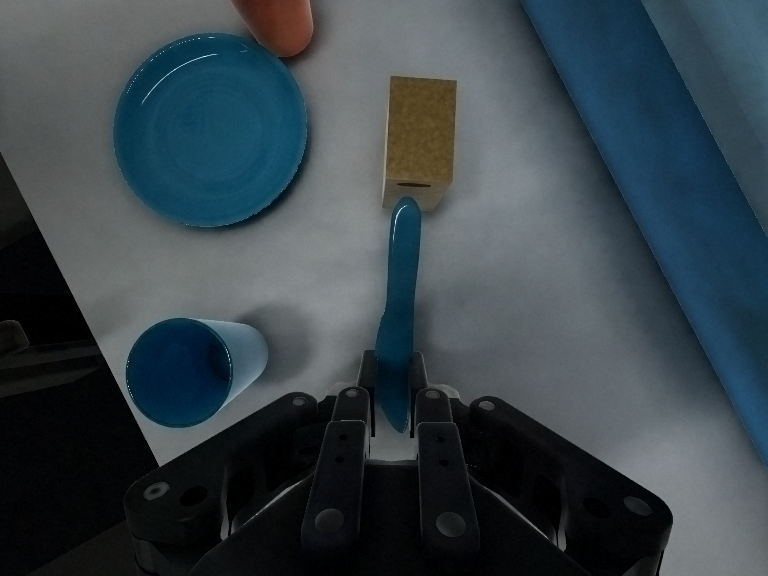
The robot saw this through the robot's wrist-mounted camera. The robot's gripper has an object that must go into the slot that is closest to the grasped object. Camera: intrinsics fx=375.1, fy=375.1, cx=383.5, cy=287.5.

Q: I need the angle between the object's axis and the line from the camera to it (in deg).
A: 85
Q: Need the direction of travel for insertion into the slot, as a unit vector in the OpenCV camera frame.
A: [0.05, -1.00, 0.04]
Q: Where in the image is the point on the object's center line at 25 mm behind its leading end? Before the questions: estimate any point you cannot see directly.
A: [404, 256]
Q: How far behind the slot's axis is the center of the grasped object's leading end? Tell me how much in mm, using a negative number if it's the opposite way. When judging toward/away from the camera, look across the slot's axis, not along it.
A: +4.8
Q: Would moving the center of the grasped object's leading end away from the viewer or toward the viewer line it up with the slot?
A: toward
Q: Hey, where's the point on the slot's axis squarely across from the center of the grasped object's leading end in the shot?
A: [413, 193]
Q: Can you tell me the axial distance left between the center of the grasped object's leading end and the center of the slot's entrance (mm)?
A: 3.6
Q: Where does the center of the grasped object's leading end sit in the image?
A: [407, 196]
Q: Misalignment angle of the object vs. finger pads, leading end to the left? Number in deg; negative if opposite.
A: -3
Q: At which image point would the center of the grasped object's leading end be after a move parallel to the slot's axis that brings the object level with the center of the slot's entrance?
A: [408, 188]
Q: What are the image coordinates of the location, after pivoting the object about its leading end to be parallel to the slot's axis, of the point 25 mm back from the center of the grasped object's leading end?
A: [404, 256]
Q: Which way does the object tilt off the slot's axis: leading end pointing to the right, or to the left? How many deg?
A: 1 degree right
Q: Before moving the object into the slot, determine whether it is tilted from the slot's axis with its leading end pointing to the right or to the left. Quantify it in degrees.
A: 1 degree right
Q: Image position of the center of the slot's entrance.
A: [414, 185]
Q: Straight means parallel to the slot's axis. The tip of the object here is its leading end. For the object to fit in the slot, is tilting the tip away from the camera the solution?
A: Yes
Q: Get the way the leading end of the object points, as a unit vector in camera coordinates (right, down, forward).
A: [0.05, -0.99, -0.16]
